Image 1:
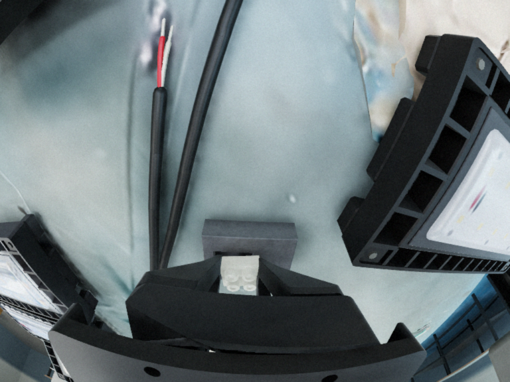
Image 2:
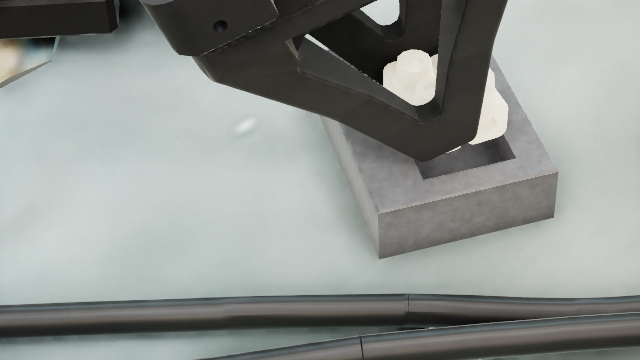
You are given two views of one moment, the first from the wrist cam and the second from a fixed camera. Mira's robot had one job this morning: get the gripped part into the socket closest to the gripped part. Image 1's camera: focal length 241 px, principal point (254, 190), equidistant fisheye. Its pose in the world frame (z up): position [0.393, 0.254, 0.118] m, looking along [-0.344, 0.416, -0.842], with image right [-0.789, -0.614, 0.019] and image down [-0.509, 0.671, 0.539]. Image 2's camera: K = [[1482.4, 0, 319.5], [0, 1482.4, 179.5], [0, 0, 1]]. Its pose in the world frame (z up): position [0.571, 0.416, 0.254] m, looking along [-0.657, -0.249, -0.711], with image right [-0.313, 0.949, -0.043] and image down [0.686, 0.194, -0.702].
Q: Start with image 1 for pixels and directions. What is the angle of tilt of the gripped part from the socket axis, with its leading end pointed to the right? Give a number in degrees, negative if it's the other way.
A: 0
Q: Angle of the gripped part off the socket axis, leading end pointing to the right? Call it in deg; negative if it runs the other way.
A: 0
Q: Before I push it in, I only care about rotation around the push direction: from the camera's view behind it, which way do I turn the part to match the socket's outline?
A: Clockwise
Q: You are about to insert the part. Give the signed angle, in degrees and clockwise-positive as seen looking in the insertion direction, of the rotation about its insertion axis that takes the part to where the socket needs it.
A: +6°
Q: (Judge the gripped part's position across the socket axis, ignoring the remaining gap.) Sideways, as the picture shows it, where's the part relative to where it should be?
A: Too far right
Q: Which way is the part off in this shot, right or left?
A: It's off to the right.
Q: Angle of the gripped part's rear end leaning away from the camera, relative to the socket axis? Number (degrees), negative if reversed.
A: 1
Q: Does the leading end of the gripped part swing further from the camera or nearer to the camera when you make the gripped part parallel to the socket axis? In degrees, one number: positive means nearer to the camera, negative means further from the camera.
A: -1
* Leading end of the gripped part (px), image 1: (241, 265)
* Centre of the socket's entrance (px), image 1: (233, 263)
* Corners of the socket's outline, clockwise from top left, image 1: (213, 251), (253, 253), (251, 274), (214, 273)
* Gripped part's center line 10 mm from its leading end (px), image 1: (240, 277)
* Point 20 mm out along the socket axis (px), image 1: (231, 288)
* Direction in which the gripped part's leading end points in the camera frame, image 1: [-0.02, -0.55, 0.83]
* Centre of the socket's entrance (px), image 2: (451, 132)
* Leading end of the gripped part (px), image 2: (443, 115)
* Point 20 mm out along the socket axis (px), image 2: (453, 67)
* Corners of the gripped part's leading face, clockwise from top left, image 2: (383, 95), (460, 73), (505, 134), (424, 159)
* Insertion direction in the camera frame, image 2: [0.04, 0.70, 0.71]
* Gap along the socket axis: 1.0 mm
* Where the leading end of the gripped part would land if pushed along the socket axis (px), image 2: (443, 118)
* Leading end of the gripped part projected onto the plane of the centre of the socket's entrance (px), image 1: (241, 263)
